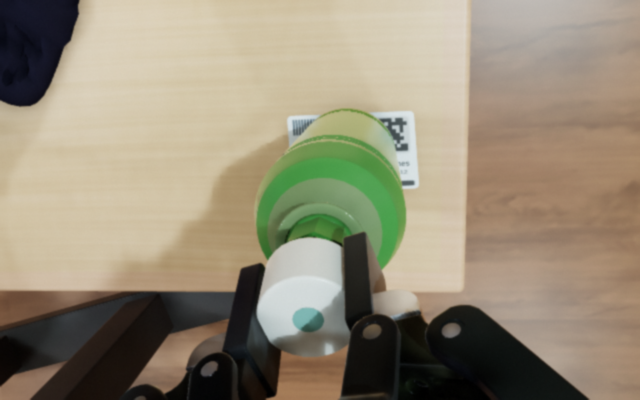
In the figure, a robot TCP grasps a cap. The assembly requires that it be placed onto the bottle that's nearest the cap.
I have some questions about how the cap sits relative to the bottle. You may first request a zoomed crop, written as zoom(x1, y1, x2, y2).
zoom(240, 190, 380, 330)
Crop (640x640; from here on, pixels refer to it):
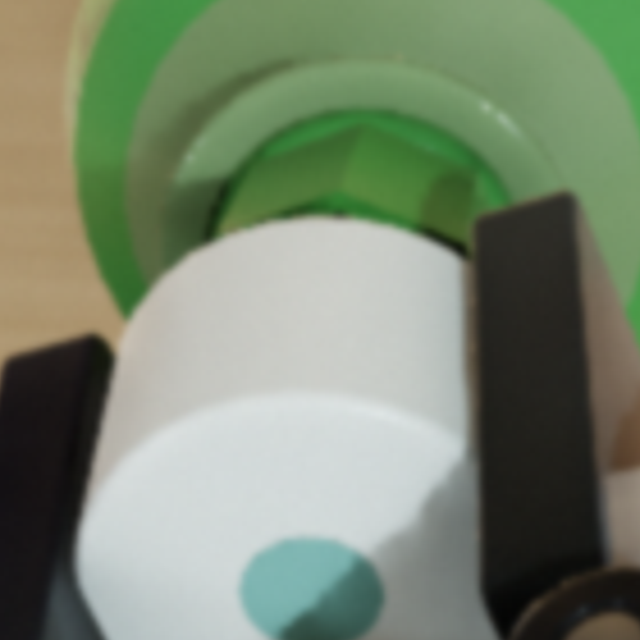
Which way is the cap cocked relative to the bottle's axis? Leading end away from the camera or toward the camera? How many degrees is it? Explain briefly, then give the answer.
Leading end at (330, 393)
20 mm back along its center line: (312, 587)
If it were straight, that would be at (293, 521)
The difference has a component of 62.5 px away from the camera
At about 14.6 px/mm, that's 62.5 / 14.6 = 4.3 mm
Its tail end leans asin(4.3 / 20) = 12° that way, so its leading end points toward the camera
Final answer: 12° toward
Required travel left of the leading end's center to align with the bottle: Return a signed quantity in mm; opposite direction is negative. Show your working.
Leading end at (330, 393), bottle at (340, 355)
Gap along the axis ≈ 6.1 mm
Pushed straight on, it lands at (340, 359)
Its miss has a component of 1.4 px right
Scale that way ≈ 13.98 px/mm
Offset = 1.4 / 13.98 = 0.1 mm
Final answer: 0.1
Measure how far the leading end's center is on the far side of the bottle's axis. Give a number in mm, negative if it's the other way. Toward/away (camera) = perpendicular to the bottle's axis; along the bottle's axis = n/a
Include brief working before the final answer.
Leading end at (330, 393), bottle at (340, 355)
Gap along the axis ≈ 6.1 mm
Pushed straight on, it lands at (340, 359)
Its miss has a component of 3.8 px away from the camera
Scale that way ≈ 12.94 px/mm
Offset = 3.8 / 12.94 = 0.3 mm
Final answer: 0.3
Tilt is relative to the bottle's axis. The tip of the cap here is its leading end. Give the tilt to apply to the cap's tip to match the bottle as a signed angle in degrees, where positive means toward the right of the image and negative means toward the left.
+7°
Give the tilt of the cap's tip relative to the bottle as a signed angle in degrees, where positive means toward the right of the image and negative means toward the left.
-7°
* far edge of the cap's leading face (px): (277, 554)
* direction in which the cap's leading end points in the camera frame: [0.05, -0.48, 0.87]
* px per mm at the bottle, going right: 14.0
